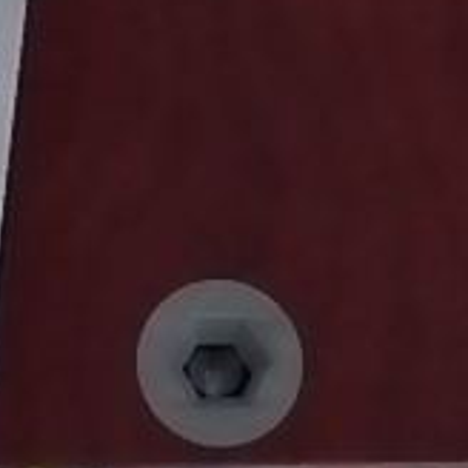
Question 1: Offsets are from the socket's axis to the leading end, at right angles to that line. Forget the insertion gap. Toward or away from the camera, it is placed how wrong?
Too far away from the camera
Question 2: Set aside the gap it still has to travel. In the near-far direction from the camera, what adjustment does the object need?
Move it nearer the camera.
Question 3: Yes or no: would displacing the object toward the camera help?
Yes
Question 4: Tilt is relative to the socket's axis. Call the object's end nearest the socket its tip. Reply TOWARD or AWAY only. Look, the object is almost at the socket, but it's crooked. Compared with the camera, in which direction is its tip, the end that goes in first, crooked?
AWAY
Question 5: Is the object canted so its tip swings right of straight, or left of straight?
Left
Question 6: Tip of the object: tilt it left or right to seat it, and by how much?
Right by 6°
